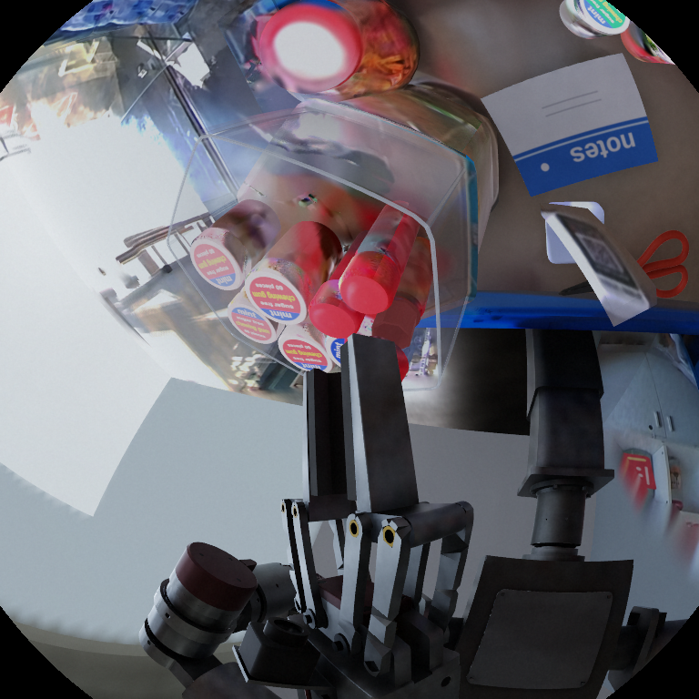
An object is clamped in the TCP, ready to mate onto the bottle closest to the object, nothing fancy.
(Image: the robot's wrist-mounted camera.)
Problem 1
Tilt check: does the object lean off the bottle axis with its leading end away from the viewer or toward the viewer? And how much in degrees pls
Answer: Away, 7 degrees
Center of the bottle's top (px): [390, 336]
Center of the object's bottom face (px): [382, 358]
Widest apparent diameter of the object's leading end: 56 px
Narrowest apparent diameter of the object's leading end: 36 px
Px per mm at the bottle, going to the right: 1.8
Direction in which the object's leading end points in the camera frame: [0.50, -0.61, 0.61]
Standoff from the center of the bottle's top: 17.1 mm
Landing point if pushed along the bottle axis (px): [391, 334]
